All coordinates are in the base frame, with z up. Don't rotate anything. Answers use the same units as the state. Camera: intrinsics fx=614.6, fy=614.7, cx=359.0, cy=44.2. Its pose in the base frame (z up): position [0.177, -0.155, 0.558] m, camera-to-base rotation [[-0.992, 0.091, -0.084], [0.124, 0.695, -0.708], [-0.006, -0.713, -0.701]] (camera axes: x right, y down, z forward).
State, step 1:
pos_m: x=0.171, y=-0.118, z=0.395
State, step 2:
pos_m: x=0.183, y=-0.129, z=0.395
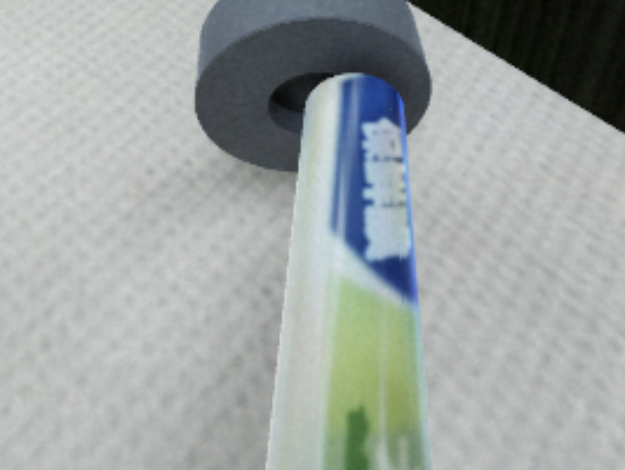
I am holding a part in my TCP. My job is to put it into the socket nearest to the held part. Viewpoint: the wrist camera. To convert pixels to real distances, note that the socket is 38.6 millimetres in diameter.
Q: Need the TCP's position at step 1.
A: x=0.171, y=-0.118, z=0.395
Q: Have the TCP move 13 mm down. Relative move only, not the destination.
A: x=0.000, y=0.000, z=-0.013
